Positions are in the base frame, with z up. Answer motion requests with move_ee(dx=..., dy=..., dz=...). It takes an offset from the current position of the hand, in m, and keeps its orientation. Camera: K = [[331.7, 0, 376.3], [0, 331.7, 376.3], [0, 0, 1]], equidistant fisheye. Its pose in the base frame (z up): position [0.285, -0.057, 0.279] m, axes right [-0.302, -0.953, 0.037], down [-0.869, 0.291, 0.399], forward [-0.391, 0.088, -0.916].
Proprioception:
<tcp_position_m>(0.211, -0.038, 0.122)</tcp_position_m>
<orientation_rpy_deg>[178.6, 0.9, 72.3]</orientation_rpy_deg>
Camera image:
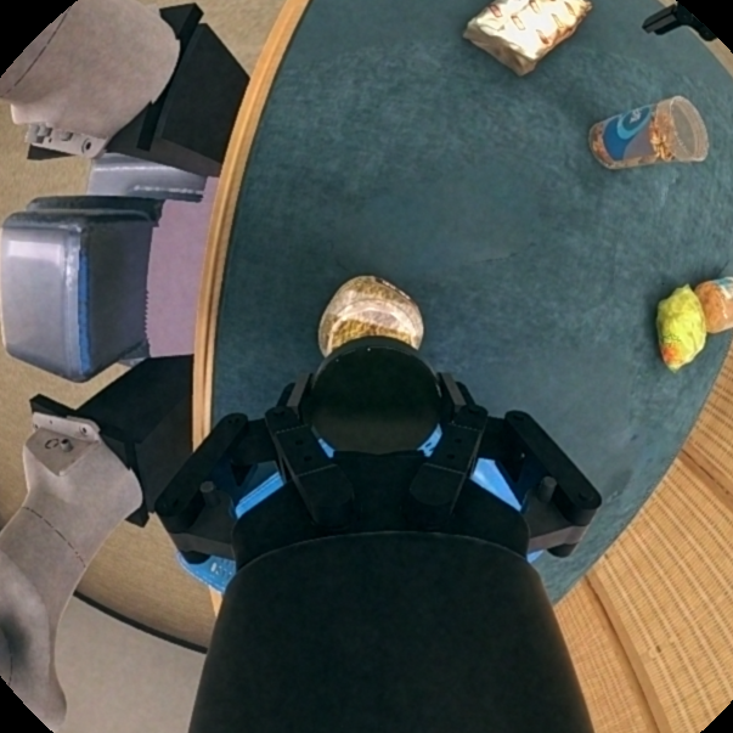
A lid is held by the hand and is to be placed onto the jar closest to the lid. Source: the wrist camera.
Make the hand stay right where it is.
move_ee(dx=0.000, dy=0.000, dz=0.000)

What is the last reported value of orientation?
[178.6, 0.9, 72.3]
